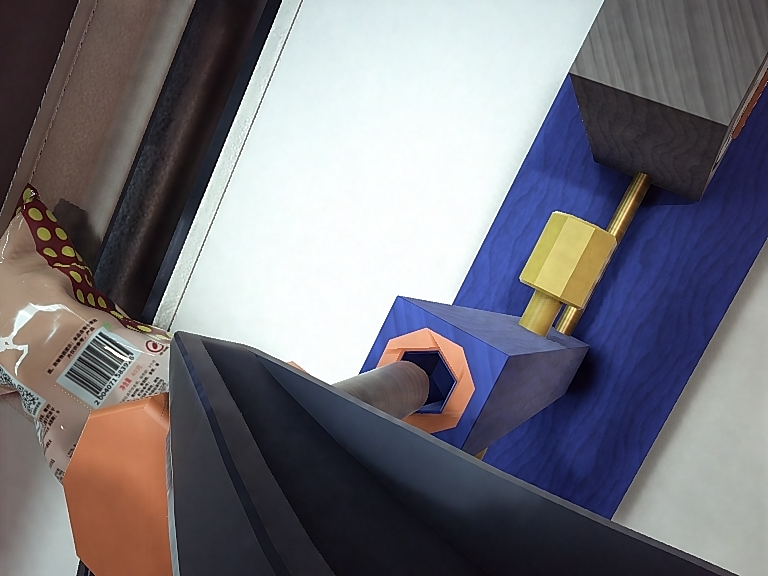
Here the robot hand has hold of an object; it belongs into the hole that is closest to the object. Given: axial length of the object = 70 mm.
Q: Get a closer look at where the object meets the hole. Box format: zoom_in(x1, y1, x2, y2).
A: zoom_in(340, 280, 500, 440)
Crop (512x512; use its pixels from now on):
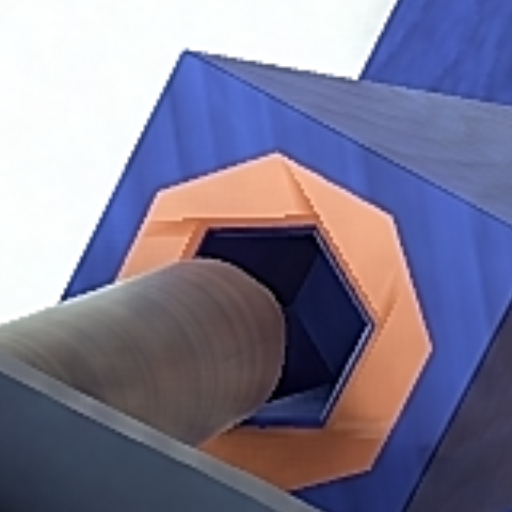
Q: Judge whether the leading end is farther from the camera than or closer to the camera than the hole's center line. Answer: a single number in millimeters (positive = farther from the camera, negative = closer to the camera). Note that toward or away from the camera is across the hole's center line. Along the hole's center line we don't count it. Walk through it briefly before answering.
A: Leading end at [237, 327], hole at [262, 326]
Gap along the axis ≈ 2.3 mm
Pushed straight in, it lands at [249, 325]
Its miss has a component of 12.1 px farther from the camera
Scale that way ≈ 15.17 px/mm
Offset = 12.1 / 15.17 = 0.8 mm
Final answer: 0.8
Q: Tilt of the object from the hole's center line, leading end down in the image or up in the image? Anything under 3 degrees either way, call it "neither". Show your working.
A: Leading end at [237, 327]
20 mm back along its center line: [92, 393]
If it were straight, that would be at [106, 352]
The difference has a component of 38.1 px down in the image
At about 19.5 px/mm, that's 38.1 / 19.5 = 2.0 mm
Its back end leans asin(2.0 / 20) = 6° that way, so its leading end points up in the image
Final answer: Up
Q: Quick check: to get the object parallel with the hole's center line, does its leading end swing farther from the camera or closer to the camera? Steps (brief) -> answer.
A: If it were straight, the object would be seen about 20° from end-on
It's seen about 24° from end-on
Its back end leans 24 - 20 = 4° farther from the camera, so its leading end points closer to the camera
Final answer: Farther
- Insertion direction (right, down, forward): [0.38, 0.08, 0.92]
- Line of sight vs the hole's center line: 20 degrees
